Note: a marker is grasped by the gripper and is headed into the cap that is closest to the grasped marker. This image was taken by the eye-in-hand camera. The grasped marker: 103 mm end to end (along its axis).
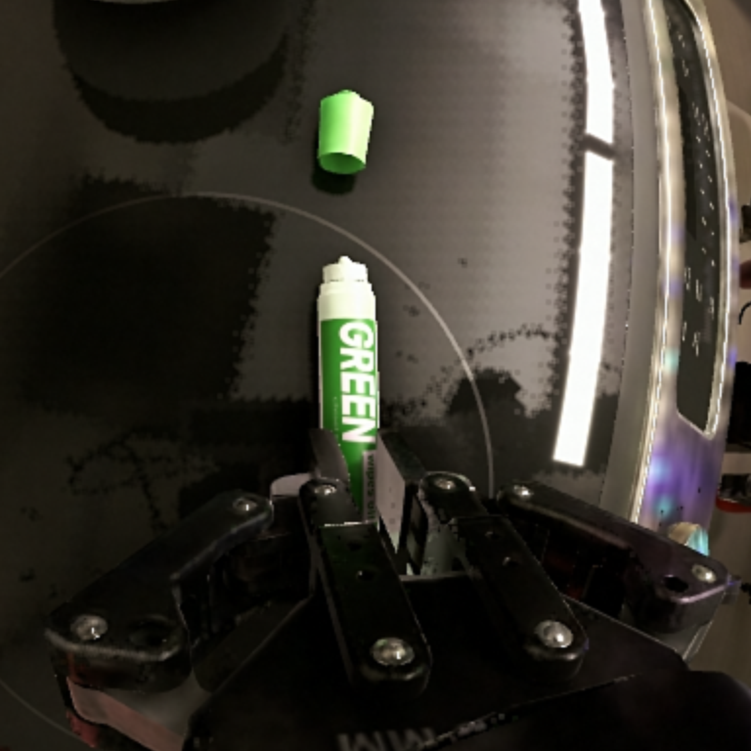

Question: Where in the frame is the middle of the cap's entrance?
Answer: (340, 163)
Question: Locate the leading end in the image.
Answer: (344, 256)
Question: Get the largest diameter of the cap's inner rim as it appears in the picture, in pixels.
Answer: 43 px
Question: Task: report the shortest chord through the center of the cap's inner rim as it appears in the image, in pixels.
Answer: 19 px
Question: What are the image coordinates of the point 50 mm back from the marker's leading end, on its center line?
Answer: (349, 416)
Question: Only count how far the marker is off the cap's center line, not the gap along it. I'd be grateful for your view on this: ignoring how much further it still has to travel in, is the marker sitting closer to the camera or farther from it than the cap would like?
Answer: closer
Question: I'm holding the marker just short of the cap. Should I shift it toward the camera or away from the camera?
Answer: I should shift it away from the camera.
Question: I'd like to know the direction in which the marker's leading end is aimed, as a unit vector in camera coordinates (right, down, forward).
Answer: [-0.02, -1.00, 0.02]
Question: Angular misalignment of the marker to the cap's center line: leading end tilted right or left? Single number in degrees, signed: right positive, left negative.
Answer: -9.0
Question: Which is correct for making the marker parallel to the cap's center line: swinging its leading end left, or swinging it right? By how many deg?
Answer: Right, 9.0 degrees
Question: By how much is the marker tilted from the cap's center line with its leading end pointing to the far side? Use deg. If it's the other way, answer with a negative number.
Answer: -3.4
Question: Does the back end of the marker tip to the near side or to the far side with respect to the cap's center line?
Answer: Far side
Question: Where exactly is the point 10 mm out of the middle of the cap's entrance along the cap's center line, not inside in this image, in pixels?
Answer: (338, 189)
